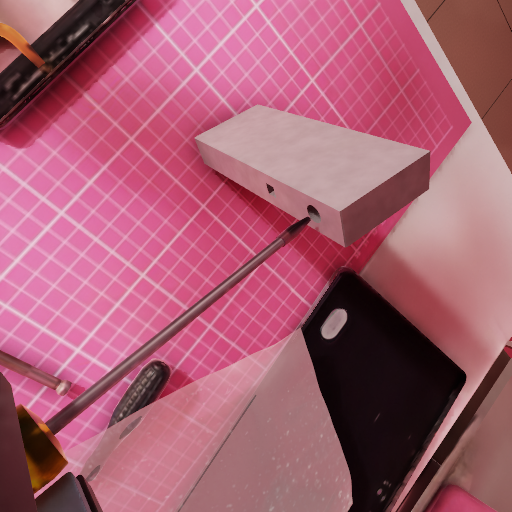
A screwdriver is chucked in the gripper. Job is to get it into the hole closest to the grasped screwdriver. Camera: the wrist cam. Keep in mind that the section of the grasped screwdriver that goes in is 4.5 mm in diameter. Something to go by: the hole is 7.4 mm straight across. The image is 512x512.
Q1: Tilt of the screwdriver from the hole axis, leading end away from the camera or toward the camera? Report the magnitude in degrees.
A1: Away, 20°
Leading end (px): (308, 219)
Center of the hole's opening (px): (313, 214)
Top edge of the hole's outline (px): (308, 205)
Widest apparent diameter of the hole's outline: 21 px
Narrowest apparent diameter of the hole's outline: 9 px
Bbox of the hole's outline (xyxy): [307, 205, 321, 223]
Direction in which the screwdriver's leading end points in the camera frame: [0.63, -0.51, 0.58]
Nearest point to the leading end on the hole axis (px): (307, 218)
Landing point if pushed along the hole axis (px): (314, 215)
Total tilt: 20°
